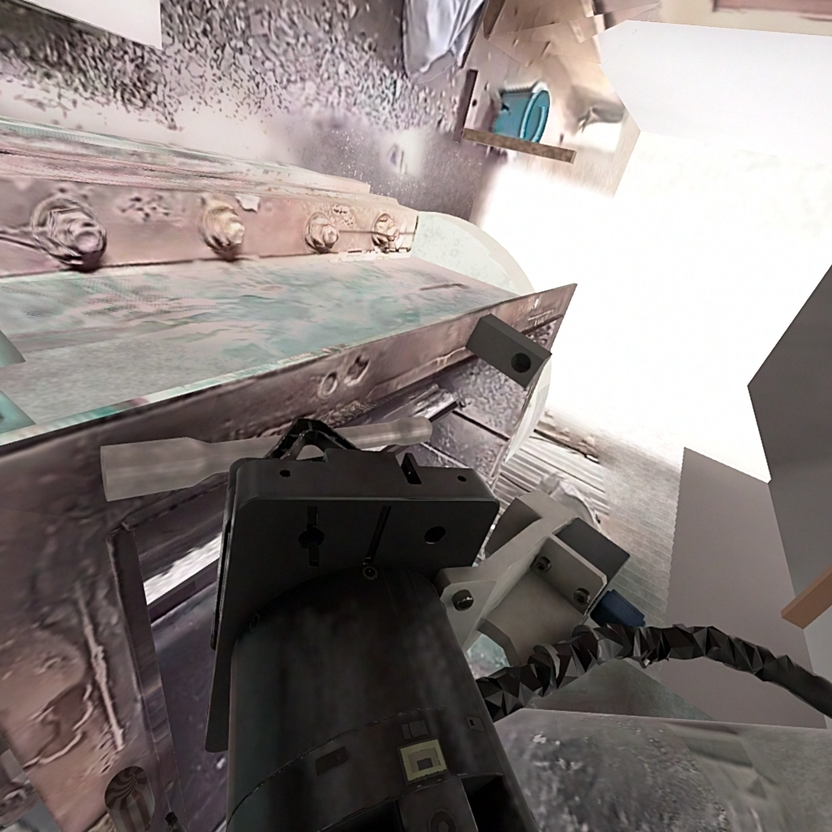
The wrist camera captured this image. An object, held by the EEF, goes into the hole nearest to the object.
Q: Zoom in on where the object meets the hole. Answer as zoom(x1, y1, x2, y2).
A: zoom(310, 290, 560, 540)
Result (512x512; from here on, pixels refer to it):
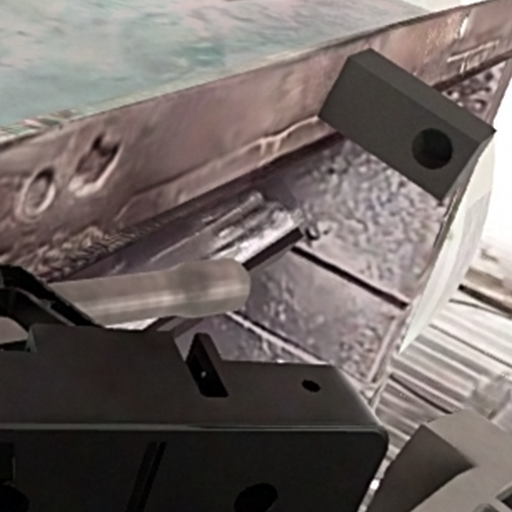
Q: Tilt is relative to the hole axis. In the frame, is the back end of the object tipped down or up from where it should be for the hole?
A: up
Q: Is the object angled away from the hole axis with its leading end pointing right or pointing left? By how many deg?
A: 18 degrees right
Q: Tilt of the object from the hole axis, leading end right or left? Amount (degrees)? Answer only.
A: 18 degrees right
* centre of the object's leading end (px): (238, 283)
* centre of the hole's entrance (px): (432, 149)
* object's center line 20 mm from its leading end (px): (181, 290)
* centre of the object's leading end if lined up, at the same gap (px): (238, 283)
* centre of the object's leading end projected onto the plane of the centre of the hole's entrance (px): (432, 148)
